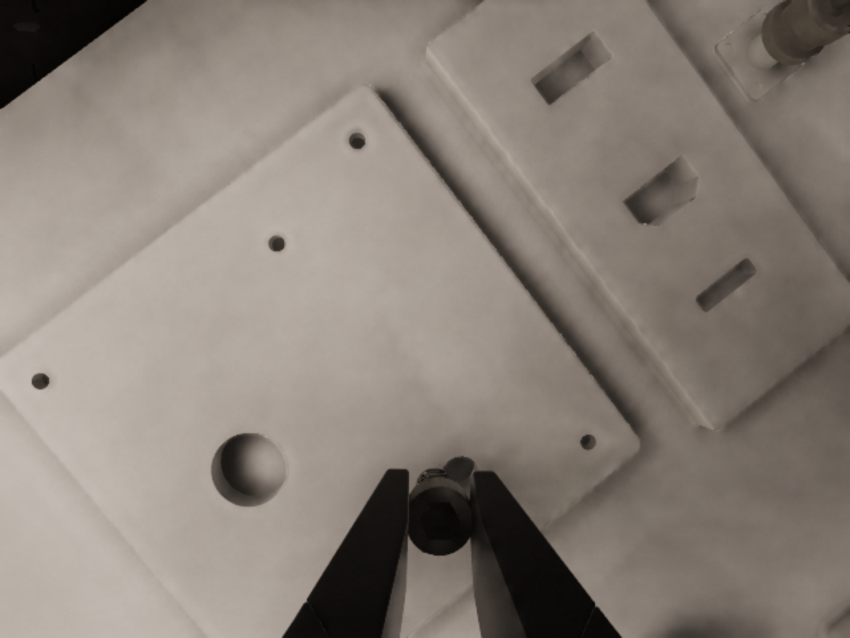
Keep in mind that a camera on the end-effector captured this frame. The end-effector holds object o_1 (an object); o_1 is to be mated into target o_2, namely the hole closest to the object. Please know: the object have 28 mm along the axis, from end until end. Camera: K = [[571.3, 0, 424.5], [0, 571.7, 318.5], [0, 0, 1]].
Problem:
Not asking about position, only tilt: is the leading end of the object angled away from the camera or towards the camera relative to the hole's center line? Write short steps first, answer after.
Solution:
Leading end at (433, 485)
20 mm back along its center line: (437, 508)
If it were straight, that would be at (440, 516)
The difference has a component of 8.6 px towards the camera
At about 4.97 px/mm, that's 8.6 / 4.97 = 1.7 mm
Its back end leans asin(1.7 / 20) = 5° that way, so its leading end points away from the camera
Answer: away
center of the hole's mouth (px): (461, 475)
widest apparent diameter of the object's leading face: 36 px
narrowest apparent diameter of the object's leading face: 35 px
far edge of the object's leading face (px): (438, 502)
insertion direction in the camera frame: [-0.06, -0.03, 1.00]
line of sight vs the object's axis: 13 deg
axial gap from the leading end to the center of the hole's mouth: 2.9 mm
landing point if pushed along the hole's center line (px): (432, 481)
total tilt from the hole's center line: 5 deg
